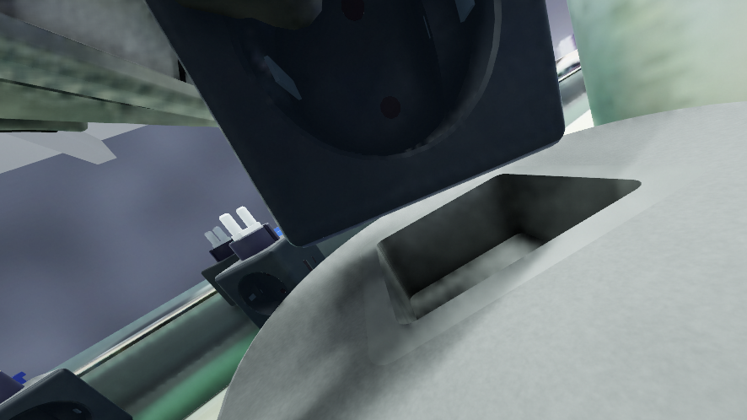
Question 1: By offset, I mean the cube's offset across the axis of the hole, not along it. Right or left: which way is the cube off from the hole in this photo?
It's off to the left.

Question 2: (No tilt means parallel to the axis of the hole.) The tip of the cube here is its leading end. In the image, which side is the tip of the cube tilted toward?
Left

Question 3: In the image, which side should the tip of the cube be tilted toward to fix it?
Right

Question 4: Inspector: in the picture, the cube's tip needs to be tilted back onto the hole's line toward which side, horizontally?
Right
